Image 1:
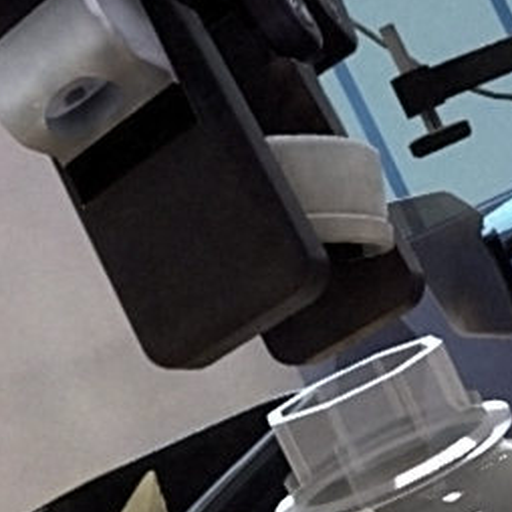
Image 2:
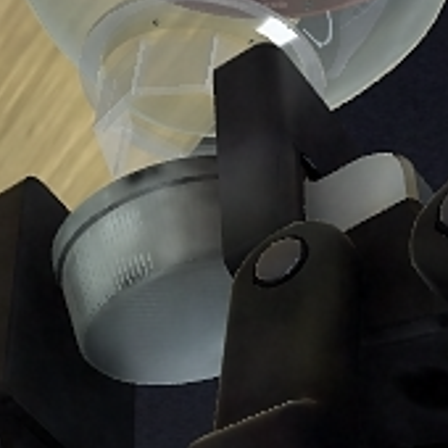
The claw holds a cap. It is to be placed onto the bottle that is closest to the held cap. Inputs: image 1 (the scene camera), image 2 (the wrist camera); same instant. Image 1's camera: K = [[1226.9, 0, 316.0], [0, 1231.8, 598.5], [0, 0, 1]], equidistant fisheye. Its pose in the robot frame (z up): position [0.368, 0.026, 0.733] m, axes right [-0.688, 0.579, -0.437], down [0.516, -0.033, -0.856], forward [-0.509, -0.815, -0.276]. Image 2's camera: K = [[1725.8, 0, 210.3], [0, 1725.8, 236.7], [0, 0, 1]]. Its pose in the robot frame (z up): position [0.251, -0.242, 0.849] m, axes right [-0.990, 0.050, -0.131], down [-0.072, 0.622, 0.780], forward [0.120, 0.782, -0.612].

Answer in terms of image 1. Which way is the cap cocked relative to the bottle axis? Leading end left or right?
Left

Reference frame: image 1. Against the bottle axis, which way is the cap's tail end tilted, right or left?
Right

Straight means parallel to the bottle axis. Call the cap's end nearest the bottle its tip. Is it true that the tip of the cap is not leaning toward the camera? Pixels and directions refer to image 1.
No

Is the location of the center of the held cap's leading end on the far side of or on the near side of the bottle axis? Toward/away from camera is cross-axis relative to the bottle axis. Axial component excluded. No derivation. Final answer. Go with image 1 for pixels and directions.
Far side

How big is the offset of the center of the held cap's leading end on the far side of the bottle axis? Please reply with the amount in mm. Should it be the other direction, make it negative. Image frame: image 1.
4.8
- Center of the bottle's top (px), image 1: [352, 378]
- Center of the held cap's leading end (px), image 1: [274, 258]
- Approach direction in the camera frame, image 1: [0.44, 0.86, 0.28]
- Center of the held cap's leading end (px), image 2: [177, 231]
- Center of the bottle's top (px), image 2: [188, 149]
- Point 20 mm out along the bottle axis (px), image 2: [164, 282]
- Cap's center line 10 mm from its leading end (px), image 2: [199, 307]
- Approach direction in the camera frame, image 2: [0.13, -0.78, 0.61]
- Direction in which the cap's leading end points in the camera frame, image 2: [-0.24, -0.82, 0.52]
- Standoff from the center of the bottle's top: 16.6 mm
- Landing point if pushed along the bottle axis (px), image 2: [198, 121]
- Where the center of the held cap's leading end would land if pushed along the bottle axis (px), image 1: [335, 381]

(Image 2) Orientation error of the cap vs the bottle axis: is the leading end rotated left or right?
Left
